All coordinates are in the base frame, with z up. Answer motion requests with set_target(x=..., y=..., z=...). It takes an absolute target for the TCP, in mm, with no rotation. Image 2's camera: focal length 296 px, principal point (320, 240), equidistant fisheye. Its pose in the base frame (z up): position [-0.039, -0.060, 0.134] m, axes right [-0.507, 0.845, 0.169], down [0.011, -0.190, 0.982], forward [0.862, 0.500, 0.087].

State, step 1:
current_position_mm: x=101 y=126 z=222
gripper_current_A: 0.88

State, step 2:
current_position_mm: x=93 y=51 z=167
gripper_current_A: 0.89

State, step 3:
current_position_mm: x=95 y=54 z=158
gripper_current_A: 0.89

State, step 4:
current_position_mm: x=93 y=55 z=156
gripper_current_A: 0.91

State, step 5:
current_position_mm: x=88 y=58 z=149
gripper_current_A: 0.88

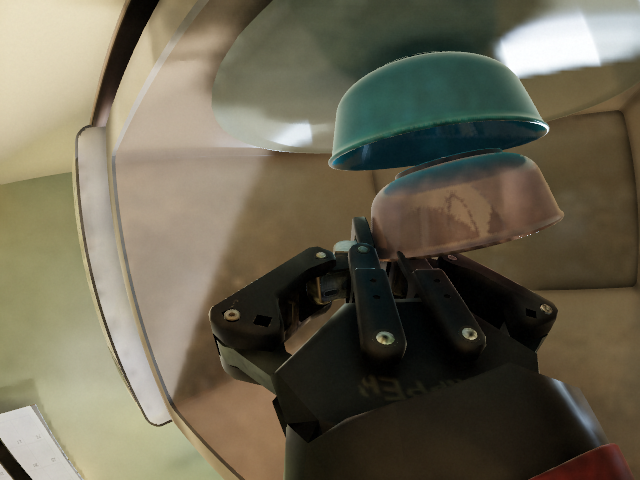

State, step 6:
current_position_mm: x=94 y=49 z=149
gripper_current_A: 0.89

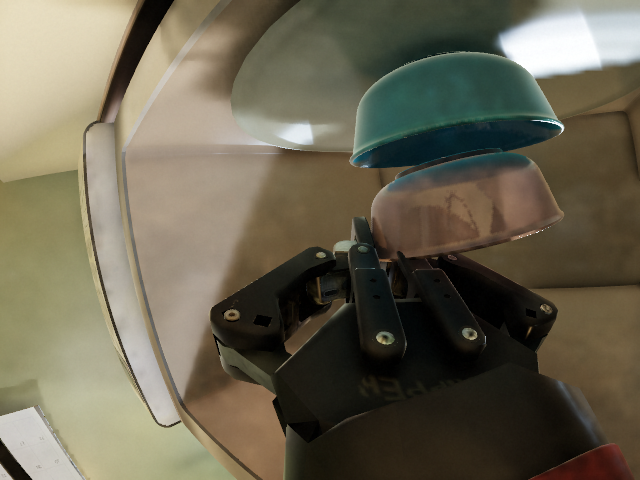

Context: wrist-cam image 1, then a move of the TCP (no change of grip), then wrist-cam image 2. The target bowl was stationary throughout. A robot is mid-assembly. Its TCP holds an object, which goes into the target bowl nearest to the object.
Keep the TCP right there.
set_target(x=94, y=49, z=149)
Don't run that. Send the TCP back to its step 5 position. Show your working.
Now at x=94 y=49 z=149
Move by x=-6 y=9 z=0
x: 94 - 6 = 88
y: 49 + 9 = 58
z: 149 + 0 = 149
=> set_target(x=88, y=58, z=149)
